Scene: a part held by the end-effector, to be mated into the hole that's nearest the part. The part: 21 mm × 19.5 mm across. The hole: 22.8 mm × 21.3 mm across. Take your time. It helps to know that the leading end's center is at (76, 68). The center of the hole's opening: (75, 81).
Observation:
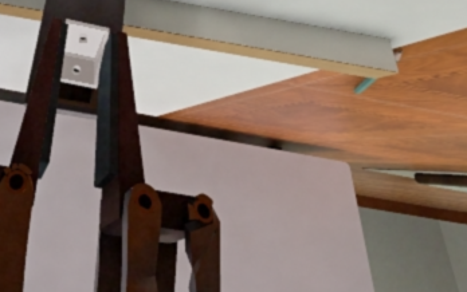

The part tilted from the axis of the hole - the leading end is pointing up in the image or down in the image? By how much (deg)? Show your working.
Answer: Leading end at (76, 68)
20 mm back along its center line: (86, 40)
If it were straight, that would be at (79, 56)
The difference has a component of 17.4 px up in the image
At about 2.14 px/mm, that's 17.4 / 2.14 = 8.1 mm
Its rear end leans asin(8.1 / 20) = 24° that way, so its leading end points down in the image
Answer: down, 24 degrees
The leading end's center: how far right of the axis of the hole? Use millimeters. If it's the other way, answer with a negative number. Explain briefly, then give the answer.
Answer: Leading end at (76, 68), hole at (75, 81)
Gap along the axis ≈ 28.4 mm
Pushed straight in, it lands at (71, 81)
Its miss has a component of 3.3 px left
Scale that way ≈ 1.73 px/mm
Offset = 3.3 / 1.73 = 1.9 mm
Answer: -1.9
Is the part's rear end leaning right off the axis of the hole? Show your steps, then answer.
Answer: Leading end at (76, 68)
20 mm back along its center line: (86, 40)
If it were straight, that would be at (79, 56)
The difference has a component of 6.9 px right
At about 2.23 px/mm, that's 6.9 / 2.23 = 3.1 mm
Its rear end leans asin(3.1 / 20) = 9° that way, so its leading end points left
Answer: yes
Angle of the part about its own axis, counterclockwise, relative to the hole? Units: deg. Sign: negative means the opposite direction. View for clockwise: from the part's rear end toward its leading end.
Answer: 1
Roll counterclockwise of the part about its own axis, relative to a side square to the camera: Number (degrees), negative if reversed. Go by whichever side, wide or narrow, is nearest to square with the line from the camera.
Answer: 12
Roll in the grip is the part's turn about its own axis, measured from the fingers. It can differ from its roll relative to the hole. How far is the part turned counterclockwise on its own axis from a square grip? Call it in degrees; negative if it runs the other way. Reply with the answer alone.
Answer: 0
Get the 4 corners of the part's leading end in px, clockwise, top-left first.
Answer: (57, 49), (96, 58), (96, 88), (52, 80)
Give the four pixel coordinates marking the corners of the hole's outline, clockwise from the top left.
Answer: (58, 61), (96, 67), (92, 103), (52, 97)
